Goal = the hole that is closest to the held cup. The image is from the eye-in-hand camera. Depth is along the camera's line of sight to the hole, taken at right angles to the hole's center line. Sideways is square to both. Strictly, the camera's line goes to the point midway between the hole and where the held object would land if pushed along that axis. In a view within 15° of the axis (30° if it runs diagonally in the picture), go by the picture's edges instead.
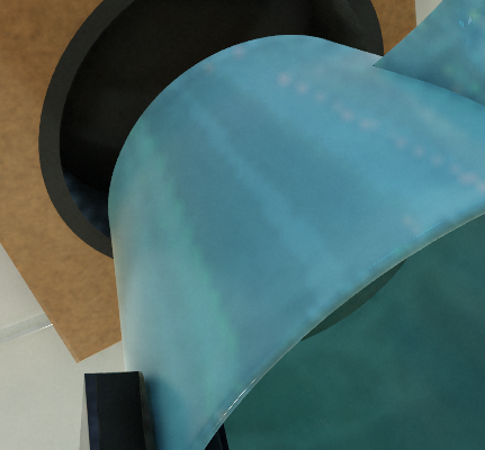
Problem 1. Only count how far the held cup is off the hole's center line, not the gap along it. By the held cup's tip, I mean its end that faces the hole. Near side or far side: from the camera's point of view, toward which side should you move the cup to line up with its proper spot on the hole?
Near side

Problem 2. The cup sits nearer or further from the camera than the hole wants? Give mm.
Further, 0.8 mm.

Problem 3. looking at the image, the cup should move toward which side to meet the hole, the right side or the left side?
the right side
